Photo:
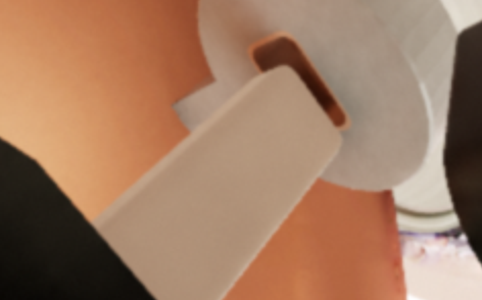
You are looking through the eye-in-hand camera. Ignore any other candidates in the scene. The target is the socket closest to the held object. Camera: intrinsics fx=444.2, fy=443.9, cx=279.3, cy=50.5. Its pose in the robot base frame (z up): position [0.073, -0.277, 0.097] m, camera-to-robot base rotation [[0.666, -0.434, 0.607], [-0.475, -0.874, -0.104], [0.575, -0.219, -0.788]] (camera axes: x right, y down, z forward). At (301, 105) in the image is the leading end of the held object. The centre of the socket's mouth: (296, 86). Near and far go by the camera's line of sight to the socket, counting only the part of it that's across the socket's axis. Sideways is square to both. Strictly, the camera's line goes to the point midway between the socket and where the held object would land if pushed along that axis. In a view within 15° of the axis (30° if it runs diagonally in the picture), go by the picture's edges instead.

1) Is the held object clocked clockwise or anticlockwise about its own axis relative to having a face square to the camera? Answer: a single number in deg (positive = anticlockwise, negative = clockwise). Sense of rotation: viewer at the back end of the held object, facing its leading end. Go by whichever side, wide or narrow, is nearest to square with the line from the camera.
-18

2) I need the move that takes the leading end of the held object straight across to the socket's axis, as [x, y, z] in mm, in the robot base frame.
[-0.6, 5.0, 0.2]

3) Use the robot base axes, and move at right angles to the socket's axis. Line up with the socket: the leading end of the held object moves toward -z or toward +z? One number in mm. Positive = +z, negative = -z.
0.2

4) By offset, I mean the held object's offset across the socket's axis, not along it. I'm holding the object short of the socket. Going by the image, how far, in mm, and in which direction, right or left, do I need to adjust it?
4.7 mm, left

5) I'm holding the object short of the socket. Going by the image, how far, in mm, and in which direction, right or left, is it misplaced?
4.7 mm, right

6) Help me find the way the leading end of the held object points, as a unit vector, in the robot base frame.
[0.99, 0.12, -0.02]

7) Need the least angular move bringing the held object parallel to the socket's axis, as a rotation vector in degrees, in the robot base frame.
[0, -1, 0]

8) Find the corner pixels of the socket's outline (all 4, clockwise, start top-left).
(247, 52), (288, 32), (351, 124), (303, 131)

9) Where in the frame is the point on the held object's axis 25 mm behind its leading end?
(243, 166)

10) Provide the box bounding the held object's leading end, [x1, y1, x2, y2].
[258, 60, 348, 145]

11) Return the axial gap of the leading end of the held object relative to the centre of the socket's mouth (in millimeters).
2.1

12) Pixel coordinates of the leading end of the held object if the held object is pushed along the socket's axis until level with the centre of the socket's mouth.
(306, 100)

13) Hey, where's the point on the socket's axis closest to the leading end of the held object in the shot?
(292, 91)
